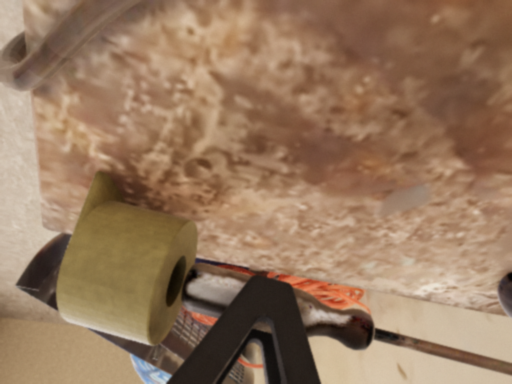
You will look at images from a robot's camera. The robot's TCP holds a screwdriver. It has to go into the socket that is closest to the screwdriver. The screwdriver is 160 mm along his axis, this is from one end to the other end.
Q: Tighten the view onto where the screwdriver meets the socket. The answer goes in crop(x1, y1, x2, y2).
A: crop(110, 144, 350, 384)
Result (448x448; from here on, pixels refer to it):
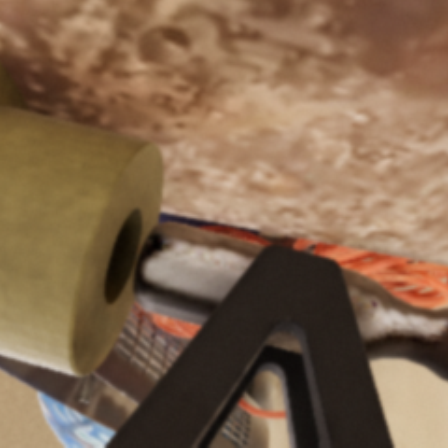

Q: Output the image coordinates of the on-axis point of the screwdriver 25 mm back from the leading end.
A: [262, 291]

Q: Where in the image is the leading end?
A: [139, 259]

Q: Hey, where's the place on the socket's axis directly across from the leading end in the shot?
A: [141, 259]

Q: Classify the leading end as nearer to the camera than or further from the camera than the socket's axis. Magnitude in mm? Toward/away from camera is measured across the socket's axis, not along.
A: 2 mm nearer

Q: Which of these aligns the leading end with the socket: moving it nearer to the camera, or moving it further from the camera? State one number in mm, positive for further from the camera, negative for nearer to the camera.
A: +2

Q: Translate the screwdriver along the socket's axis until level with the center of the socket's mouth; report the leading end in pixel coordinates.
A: [122, 255]

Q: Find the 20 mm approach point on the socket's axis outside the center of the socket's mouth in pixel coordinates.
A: [220, 280]

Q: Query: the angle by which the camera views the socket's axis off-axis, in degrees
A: 76

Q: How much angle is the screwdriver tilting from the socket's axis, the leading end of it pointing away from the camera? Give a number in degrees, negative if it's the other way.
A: -1

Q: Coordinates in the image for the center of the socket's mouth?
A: [124, 255]
